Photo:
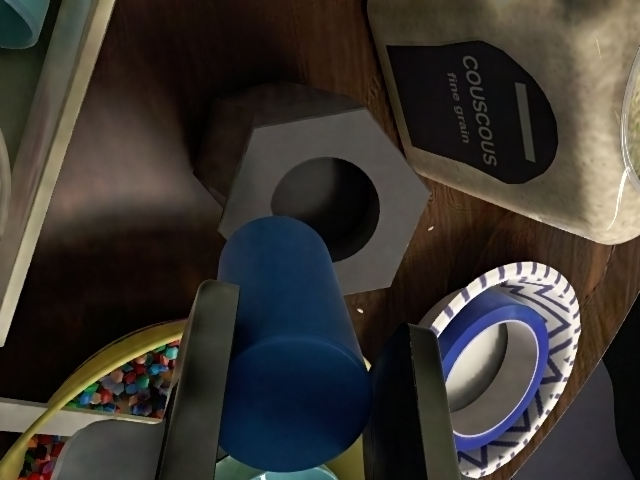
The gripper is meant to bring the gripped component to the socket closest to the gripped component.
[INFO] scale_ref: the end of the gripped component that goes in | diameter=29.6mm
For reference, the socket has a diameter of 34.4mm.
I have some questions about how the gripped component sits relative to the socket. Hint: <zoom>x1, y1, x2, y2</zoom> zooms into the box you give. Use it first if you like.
<zoom>140, 110, 510, 480</zoom>
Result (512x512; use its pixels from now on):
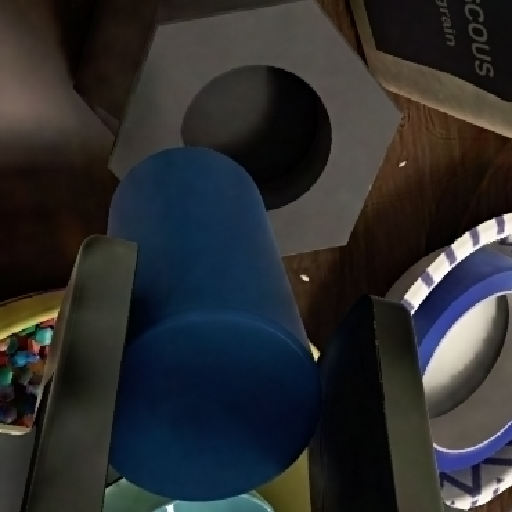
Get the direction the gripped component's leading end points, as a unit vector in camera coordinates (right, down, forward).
[-0.11, -0.37, 0.92]
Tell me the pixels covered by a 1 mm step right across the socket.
4.4
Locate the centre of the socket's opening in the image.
(256, 140)
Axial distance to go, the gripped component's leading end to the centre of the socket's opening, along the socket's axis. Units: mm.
30 mm
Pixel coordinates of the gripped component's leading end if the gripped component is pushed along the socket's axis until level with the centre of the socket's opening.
(185, 170)
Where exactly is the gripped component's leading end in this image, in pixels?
(187, 217)
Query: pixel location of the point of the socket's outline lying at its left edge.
(181, 153)
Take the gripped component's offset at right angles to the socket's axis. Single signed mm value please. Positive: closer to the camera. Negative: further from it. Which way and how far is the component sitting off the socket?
-4
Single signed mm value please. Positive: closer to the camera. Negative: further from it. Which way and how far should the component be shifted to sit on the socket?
4
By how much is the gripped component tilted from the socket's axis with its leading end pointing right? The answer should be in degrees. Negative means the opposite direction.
-1
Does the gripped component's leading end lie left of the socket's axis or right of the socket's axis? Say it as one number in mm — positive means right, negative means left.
-17
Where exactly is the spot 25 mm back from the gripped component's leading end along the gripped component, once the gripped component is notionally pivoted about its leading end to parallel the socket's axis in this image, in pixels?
(188, 272)
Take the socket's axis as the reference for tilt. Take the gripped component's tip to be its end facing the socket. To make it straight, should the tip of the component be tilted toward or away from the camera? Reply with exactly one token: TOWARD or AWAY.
AWAY
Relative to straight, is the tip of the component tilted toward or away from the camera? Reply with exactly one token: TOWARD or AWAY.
TOWARD
